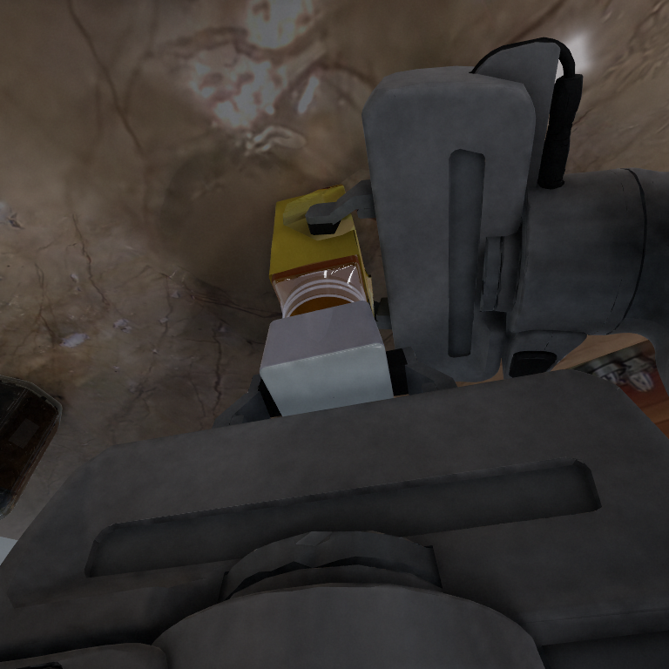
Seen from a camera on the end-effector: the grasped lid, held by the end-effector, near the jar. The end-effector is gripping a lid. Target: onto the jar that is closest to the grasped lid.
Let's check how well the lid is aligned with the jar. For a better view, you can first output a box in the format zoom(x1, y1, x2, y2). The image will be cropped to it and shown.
zoom(250, 280, 410, 440)
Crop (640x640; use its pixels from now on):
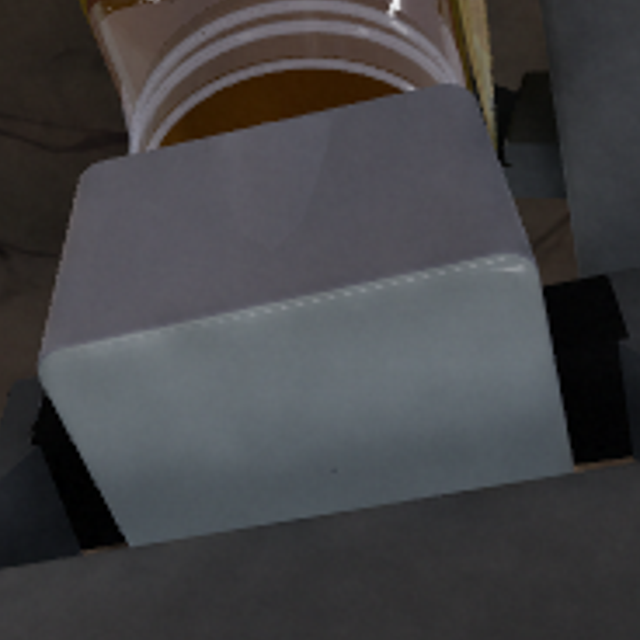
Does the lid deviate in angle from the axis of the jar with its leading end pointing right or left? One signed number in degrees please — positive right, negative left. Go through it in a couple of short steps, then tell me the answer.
Leading end at [315, 269]
30 mm back along its center line: [331, 439]
If it were straight, that would be at [332, 447]
The difference has a component of 0.5 px left
At about 8.4 px/mm, that's 0.5 / 8.4 = 0.1 mm
Its back end leans asin(0.1 / 30) = 0° that way
=> 0
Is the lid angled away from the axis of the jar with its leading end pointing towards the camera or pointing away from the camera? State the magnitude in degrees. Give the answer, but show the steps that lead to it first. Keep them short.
If it were straight, the lid would be seen about 45° from end-on
It's seen about 42° from end-on
Its back end leans 45 - 42 = 3° towards the camera, so its leading end points away from the camera
=> Away, 3°
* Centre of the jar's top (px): [305, 197]
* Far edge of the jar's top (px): [316, 312]
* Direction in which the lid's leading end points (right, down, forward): [-0.07, -0.64, 0.76]
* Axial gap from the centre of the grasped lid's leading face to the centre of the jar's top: 15.2 mm
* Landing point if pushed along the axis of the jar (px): [308, 194]
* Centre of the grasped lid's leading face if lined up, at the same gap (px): [312, 272]
